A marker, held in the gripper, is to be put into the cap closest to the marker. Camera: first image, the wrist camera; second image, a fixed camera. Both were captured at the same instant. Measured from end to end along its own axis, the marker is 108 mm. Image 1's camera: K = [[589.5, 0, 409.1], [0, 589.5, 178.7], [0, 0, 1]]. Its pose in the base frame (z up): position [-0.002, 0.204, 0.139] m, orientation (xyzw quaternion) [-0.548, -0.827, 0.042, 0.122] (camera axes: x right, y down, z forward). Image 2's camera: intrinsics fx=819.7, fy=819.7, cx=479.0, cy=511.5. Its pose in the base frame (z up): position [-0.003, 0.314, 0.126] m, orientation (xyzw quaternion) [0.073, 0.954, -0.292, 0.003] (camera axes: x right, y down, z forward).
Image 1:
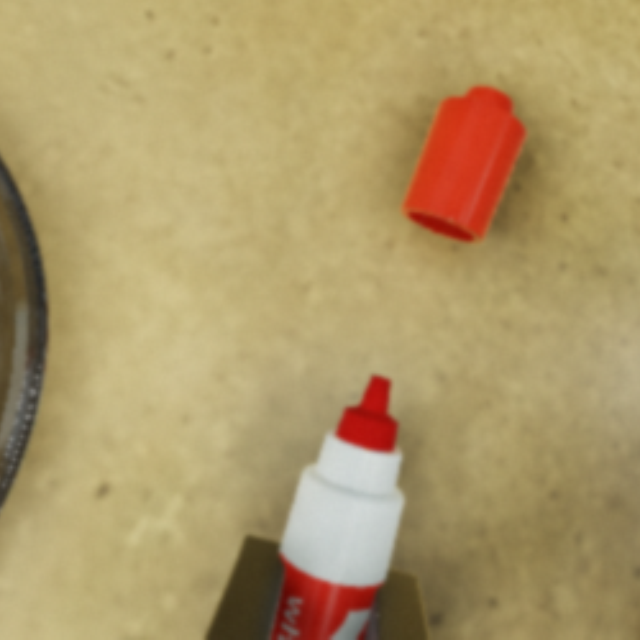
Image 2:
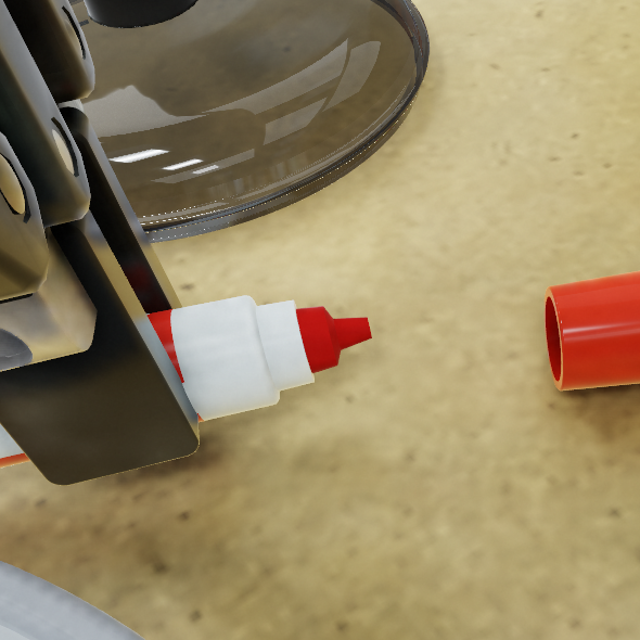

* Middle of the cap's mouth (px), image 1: [440, 226]
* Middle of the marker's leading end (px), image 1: [381, 377]
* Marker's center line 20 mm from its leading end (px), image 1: [347, 509]
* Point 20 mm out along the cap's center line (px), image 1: [400, 329]
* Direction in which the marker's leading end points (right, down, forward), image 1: [0.26, -0.93, 0.25]
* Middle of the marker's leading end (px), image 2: [369, 327]
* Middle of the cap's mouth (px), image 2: [553, 339]
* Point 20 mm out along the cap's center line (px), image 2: [428, 356]
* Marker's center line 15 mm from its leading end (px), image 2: [271, 348]
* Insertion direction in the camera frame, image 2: [0.99, -0.14, 0.04]
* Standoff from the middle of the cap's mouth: 28 mm
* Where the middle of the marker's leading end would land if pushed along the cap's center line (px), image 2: [553, 303]
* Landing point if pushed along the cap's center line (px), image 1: [443, 219]

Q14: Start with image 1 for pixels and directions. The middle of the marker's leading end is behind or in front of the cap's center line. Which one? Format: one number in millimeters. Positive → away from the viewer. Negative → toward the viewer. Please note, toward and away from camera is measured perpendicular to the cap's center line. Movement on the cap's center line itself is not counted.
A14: -7

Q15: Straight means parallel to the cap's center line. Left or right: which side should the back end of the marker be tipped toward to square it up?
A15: Left

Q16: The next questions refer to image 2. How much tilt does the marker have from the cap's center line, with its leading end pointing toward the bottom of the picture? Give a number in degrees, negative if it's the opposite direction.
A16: -5

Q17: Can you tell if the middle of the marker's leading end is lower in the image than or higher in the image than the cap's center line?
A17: Higher

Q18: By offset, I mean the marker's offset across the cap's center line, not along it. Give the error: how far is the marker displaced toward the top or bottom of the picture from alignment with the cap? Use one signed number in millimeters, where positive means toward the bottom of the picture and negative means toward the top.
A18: -5 mm
